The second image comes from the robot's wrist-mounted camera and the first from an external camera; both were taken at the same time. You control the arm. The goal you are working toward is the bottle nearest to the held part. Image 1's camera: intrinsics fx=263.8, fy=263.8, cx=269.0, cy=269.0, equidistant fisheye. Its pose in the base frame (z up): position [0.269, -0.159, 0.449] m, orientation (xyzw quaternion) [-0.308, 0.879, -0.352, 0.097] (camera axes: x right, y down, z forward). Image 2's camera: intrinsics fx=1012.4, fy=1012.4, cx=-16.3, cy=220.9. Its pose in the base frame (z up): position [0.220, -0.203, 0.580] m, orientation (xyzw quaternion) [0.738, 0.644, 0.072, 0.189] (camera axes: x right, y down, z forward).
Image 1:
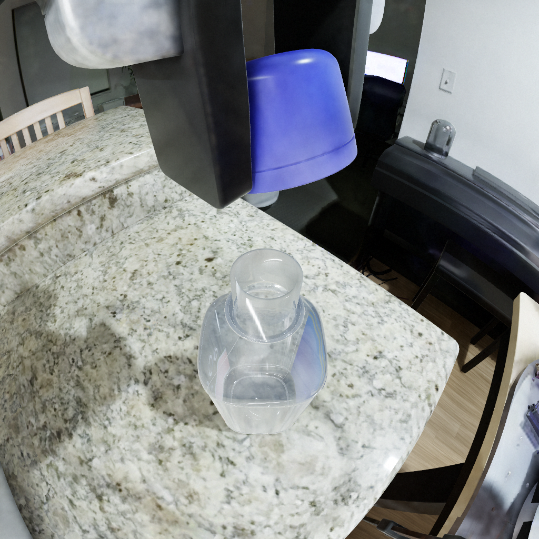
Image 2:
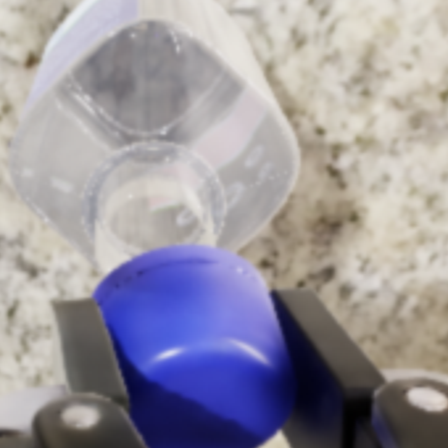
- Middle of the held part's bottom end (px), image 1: [287, 161]
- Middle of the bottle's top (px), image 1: [266, 273]
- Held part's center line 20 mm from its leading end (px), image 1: [260, 74]
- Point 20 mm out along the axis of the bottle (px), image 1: [269, 226]
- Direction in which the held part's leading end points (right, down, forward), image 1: [0.28, 0.73, 0.63]
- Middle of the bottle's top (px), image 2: [154, 245]
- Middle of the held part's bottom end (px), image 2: [175, 312]
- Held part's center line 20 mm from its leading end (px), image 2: [199, 405]
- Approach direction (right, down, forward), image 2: [0.14, -0.37, 0.92]
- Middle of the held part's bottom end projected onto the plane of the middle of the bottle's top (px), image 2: [168, 216]
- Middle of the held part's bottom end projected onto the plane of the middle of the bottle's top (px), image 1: [275, 288]
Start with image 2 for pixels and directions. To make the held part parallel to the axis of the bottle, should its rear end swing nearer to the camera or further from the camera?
Nearer
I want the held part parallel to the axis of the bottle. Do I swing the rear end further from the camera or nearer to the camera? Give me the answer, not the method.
Nearer
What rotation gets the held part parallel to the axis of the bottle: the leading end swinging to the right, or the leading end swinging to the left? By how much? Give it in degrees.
Right, 7°
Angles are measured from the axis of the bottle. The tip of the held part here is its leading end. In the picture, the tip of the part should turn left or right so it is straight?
right
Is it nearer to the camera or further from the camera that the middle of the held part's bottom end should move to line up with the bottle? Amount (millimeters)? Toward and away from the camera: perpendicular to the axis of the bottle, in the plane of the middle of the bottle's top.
Further, 6 mm
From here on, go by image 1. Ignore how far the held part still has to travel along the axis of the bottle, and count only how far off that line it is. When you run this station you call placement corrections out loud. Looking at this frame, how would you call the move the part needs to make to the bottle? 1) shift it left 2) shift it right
1
